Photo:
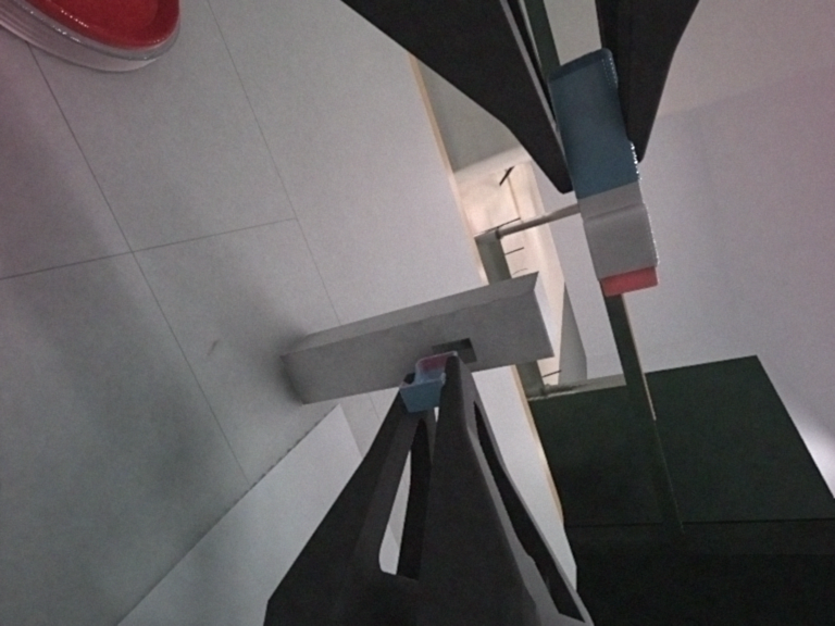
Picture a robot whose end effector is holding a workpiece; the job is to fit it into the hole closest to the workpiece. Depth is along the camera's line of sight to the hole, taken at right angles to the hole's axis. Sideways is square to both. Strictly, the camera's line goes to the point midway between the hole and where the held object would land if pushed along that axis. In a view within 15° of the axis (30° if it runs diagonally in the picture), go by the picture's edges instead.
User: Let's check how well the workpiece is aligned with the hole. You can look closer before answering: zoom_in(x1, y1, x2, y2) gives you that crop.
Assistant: zoom_in(380, 290, 500, 410)
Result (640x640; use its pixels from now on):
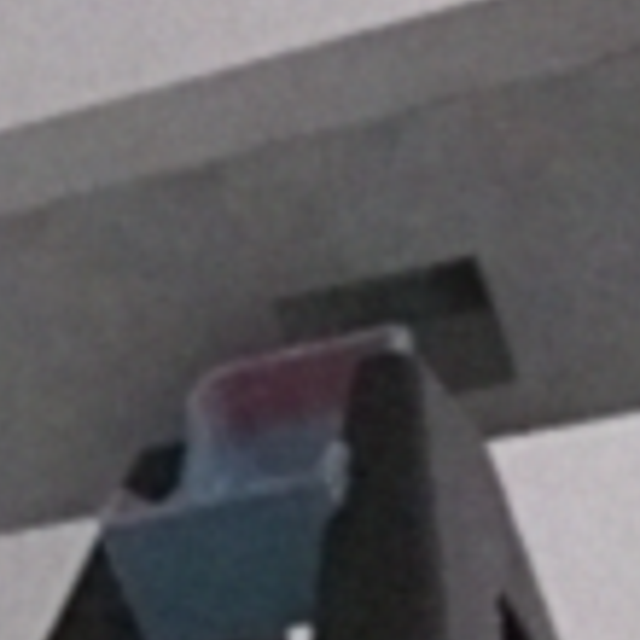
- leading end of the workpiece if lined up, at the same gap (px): (351, 418)
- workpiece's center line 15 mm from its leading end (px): (270, 509)
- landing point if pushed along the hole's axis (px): (371, 329)
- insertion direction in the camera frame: [0.32, -0.35, 0.88]
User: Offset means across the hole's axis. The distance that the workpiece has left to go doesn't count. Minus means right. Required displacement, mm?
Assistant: -1.7 mm
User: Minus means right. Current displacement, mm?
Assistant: 1.7 mm
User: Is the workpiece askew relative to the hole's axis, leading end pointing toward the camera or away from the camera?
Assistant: away
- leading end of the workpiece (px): (327, 405)
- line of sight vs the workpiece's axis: 28°
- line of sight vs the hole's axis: 30°
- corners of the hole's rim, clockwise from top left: (268, 301), (475, 253), (522, 381), (315, 423)
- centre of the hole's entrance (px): (393, 340)
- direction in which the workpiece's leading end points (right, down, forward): [0.28, -0.30, 0.91]
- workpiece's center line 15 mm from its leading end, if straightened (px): (260, 523)
